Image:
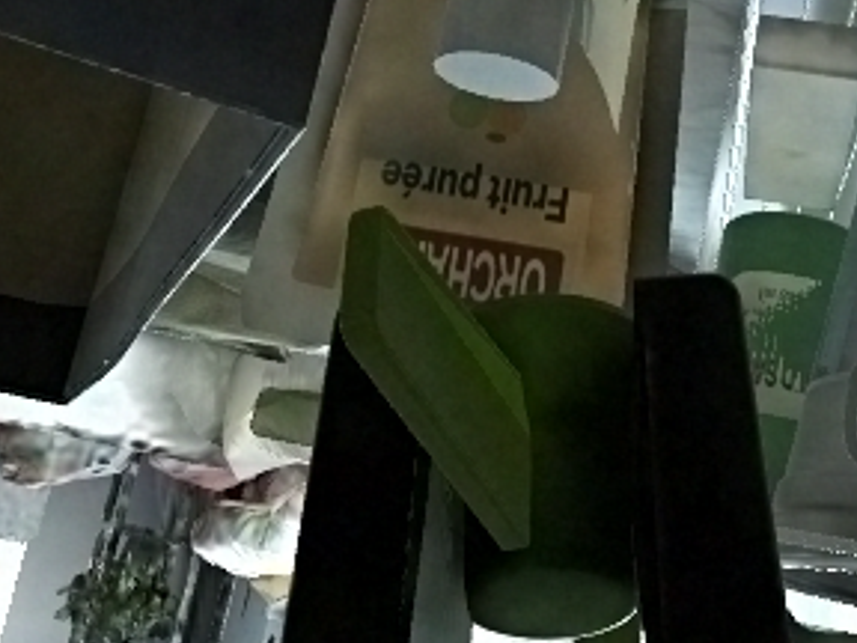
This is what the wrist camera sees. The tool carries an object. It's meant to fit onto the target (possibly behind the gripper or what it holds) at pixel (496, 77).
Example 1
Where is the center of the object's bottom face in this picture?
[543, 342]

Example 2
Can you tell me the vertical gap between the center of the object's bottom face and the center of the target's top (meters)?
0.0196 m

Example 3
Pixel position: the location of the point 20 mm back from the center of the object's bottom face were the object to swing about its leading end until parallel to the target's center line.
[490, 621]

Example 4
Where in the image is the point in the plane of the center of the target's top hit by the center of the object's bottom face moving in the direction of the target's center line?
[590, 97]

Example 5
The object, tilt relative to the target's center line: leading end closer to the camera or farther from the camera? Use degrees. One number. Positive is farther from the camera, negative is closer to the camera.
22

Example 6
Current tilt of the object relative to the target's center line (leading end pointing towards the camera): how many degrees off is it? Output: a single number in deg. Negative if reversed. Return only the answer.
-22

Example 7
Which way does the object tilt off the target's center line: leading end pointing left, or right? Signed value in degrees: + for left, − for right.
9

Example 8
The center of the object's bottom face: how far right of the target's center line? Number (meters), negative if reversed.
0.0074
